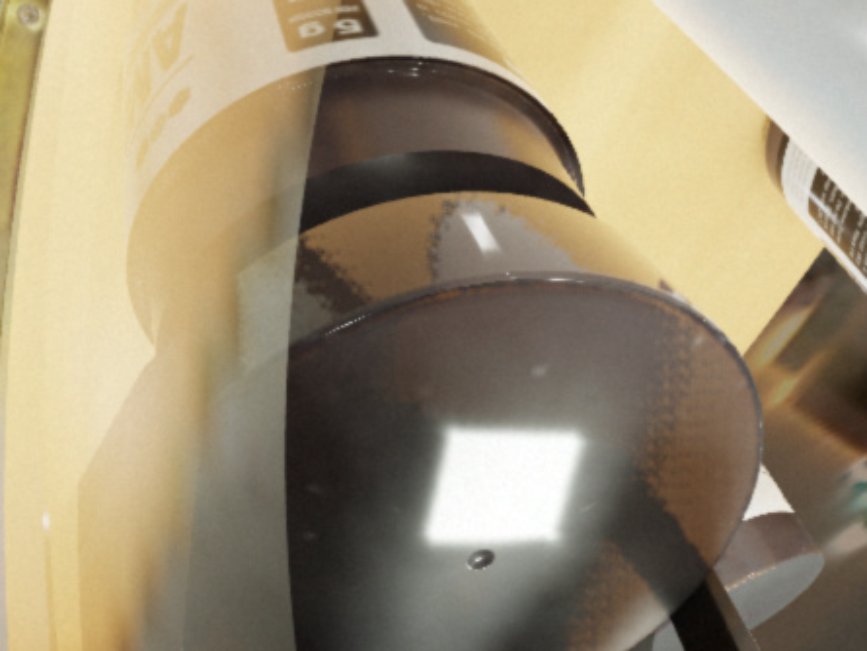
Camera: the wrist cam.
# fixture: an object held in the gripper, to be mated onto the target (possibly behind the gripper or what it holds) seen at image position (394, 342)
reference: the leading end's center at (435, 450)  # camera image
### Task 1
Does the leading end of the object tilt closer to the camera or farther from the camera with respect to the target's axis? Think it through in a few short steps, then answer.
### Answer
If it were straight, the object would be seen about 59° from end-on
It's seen about 44° from end-on
Its back end leans 59 - 44 = 15° closer to the camera, so its leading end points farther from the camera
Answer: farther

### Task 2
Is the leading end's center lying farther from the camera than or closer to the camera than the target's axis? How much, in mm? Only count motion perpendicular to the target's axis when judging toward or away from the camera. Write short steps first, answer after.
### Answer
Leading end at (435, 450), target at (394, 342)
Gap along the axis ≈ 23.2 mm
Pushed straight on, it lands at (396, 346)
Its miss has a component of 4.3 px farther from the camera
Scale that way ≈ 3.53 px/mm
Offset = 4.3 / 3.53 = 1.2 mm
Answer: 1.2 mm farther

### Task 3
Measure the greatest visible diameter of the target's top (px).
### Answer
470

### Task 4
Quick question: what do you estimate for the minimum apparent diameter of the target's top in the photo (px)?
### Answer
305

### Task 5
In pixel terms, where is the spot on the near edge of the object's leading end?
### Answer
(347, 211)

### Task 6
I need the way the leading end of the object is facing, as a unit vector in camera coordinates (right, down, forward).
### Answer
[-0.29, -0.33, 0.90]

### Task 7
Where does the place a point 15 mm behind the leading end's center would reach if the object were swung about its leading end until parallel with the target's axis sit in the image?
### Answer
(465, 528)

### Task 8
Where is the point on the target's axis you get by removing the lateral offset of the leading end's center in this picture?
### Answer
(433, 447)

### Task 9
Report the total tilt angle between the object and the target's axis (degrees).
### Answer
15
